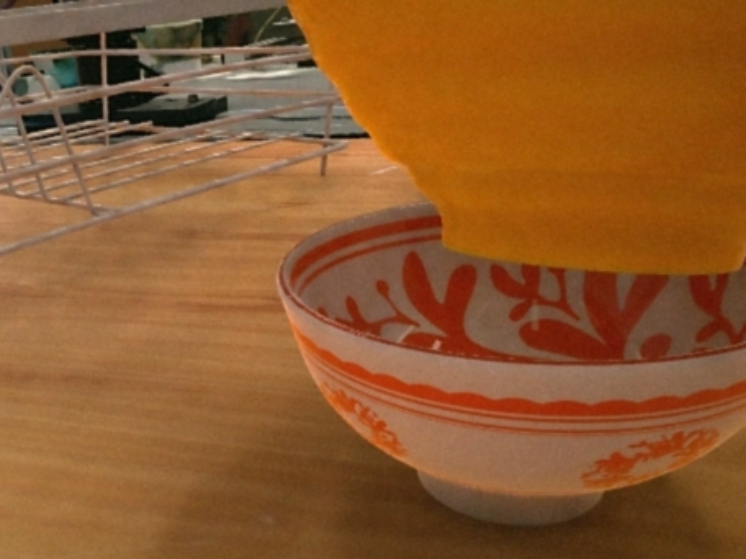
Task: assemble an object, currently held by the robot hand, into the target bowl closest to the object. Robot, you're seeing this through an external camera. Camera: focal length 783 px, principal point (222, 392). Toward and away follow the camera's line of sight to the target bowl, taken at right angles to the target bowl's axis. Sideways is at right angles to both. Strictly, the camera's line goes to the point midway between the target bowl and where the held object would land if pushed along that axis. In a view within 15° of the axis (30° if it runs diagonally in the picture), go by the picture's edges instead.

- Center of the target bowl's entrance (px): (527, 257)
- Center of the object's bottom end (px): (581, 253)
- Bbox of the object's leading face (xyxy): [442, 237, 741, 275]
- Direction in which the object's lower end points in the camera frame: [-0.04, 0.95, 0.30]
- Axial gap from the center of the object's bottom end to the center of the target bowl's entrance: 0.0067 m
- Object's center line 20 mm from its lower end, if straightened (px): (594, 153)
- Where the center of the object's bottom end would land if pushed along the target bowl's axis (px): (577, 284)
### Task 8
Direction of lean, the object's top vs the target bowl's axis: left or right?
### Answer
Right
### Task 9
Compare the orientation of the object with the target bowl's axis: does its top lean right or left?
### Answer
Right
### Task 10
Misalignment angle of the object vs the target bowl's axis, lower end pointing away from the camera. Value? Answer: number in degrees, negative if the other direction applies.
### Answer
-12.0
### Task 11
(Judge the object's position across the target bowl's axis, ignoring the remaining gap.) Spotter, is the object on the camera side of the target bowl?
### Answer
Yes
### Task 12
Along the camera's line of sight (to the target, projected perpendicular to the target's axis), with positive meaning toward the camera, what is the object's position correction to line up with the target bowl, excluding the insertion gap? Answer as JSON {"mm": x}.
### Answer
{"mm": -15.8}
